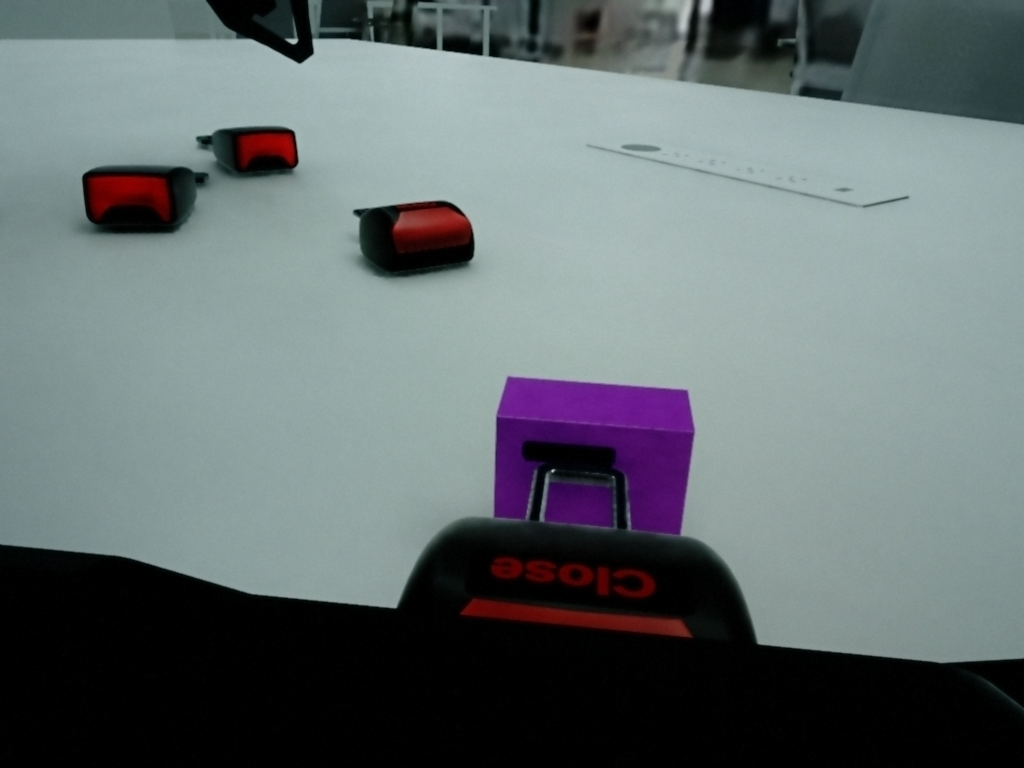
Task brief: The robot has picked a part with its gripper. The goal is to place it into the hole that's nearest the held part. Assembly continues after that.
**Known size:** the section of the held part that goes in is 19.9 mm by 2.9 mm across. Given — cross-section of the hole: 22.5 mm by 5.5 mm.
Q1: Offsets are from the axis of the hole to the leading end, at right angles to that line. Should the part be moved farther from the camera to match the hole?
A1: Yes

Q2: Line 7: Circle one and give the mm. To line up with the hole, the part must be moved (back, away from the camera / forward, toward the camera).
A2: Back, away from the camera, 6.8 mm

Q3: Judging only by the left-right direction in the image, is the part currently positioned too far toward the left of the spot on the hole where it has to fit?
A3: No

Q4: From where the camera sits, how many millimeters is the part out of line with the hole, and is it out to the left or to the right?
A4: 3.1 mm, to the right

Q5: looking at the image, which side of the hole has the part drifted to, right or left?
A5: right

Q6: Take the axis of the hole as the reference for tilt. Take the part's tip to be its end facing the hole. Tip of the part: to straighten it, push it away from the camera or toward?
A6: Toward

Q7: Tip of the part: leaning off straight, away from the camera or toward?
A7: Away

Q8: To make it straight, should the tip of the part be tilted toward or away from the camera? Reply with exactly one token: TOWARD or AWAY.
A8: TOWARD
